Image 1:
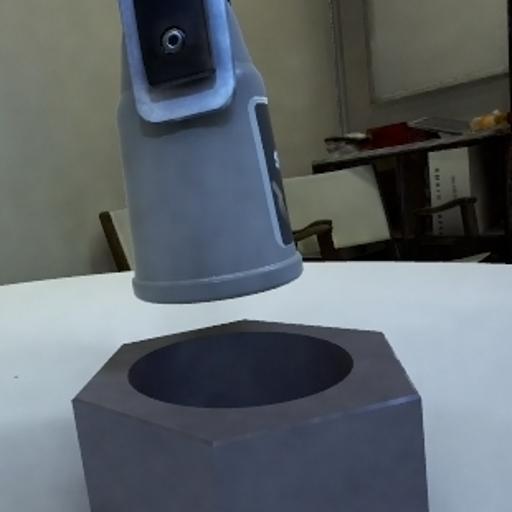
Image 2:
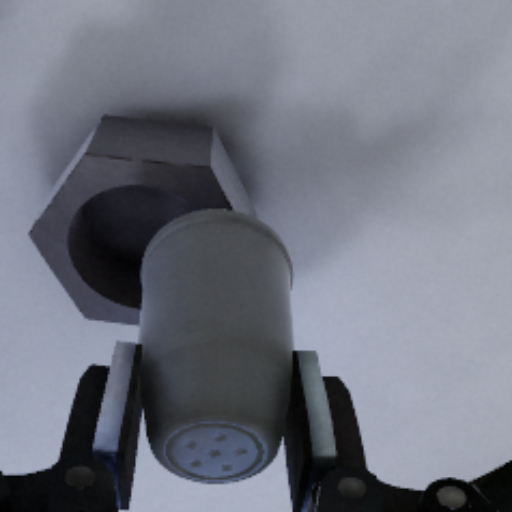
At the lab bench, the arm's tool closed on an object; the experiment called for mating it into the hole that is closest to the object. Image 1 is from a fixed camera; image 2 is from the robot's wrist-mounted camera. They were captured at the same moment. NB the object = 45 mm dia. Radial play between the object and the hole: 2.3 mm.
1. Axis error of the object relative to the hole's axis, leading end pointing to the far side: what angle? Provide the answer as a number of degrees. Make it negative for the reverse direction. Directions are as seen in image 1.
0

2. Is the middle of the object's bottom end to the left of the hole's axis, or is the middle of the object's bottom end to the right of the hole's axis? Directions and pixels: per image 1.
left

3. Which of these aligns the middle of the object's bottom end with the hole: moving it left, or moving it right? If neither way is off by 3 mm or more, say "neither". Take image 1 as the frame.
neither

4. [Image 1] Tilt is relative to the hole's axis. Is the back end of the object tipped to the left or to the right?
left

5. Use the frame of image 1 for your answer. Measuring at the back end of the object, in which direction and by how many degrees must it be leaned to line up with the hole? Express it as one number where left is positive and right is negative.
-2°

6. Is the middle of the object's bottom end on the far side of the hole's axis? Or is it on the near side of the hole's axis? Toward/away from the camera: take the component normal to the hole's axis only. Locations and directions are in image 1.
far side

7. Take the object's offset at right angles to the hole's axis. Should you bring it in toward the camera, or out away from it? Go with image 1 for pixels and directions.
In toward the camera

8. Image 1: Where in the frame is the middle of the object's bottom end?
(215, 284)

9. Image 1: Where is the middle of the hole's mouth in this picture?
(233, 362)

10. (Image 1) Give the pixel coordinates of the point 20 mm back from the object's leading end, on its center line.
(204, 212)

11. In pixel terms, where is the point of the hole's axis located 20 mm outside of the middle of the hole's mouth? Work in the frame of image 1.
(223, 279)

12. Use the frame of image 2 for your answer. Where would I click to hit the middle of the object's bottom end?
(217, 271)

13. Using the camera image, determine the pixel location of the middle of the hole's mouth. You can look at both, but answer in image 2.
(142, 251)

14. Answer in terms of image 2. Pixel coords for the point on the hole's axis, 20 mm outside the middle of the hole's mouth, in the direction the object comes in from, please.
(134, 288)

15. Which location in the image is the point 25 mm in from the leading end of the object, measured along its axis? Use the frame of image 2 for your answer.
(216, 322)

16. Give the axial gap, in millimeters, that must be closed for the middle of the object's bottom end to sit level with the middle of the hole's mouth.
14 mm

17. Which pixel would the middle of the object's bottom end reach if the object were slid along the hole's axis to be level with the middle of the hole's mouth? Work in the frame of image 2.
(217, 245)

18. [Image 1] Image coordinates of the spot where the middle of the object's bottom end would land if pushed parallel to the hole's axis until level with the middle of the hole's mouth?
(221, 333)

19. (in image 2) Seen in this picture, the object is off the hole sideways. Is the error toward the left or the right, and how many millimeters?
Toward the right, 24 mm

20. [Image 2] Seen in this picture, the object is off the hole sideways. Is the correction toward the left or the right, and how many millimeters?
Toward the left, 24 mm
